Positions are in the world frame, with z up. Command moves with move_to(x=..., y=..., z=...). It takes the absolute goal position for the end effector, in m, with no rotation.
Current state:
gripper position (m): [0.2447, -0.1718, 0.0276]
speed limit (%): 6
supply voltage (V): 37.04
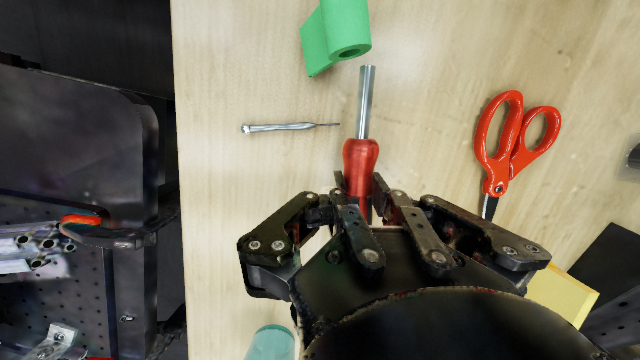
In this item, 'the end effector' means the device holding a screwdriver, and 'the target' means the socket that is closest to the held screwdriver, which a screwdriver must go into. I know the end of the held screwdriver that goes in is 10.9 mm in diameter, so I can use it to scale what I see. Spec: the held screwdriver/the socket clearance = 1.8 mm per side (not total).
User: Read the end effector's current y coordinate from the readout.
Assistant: -0.1718

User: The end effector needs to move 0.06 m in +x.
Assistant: move_to(x=0.3047, y=-0.1718, z=0.0276)
